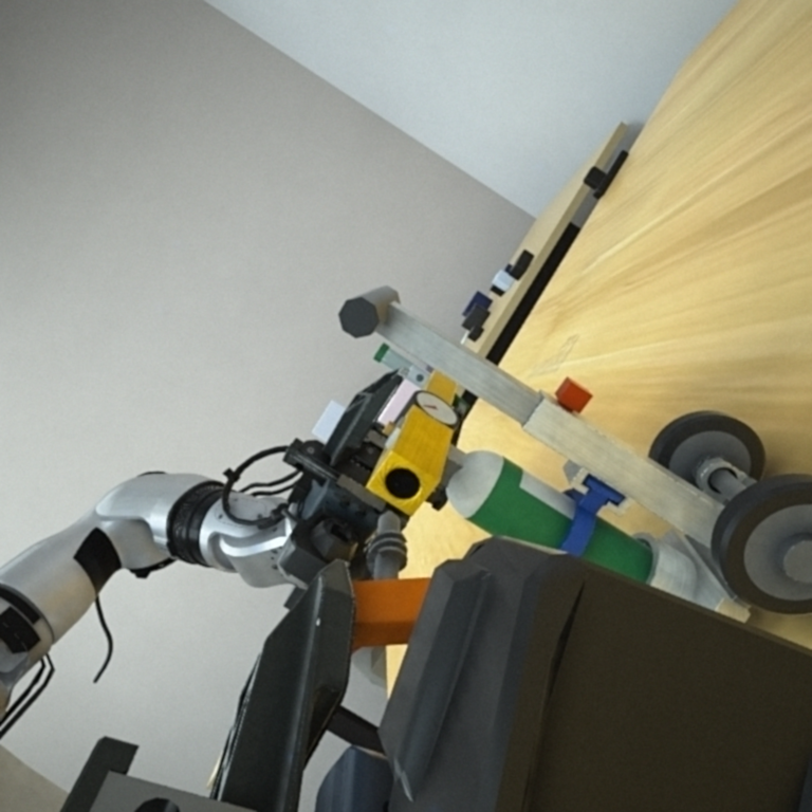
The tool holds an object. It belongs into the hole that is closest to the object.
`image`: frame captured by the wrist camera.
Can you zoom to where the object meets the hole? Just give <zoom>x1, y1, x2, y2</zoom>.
<zoom>310, 420, 470, 580</zoom>
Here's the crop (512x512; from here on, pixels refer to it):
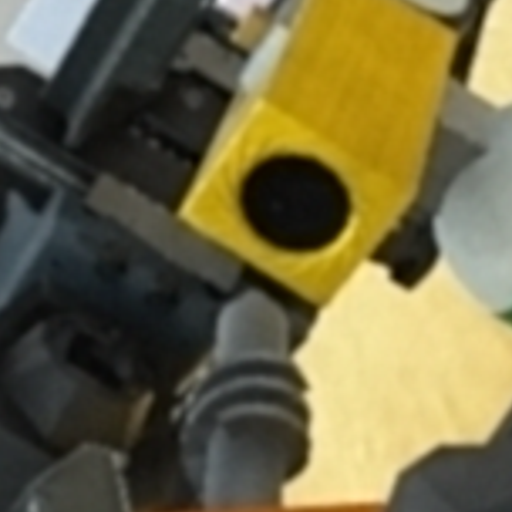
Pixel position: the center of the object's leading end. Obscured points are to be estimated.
(254, 300)
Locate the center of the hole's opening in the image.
(293, 205)
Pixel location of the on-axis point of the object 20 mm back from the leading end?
(248, 423)
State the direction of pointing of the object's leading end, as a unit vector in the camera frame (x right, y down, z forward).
[0.00, -0.41, 0.91]
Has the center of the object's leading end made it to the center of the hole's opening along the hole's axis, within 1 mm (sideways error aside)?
No
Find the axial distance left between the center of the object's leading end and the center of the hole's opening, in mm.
15.6
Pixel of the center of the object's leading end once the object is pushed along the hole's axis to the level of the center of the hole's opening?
(283, 221)
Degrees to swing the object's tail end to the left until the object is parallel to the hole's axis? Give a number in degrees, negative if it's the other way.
10
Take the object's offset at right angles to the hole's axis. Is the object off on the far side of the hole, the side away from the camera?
Yes
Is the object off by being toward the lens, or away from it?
Away from the lens, 2.5 mm.
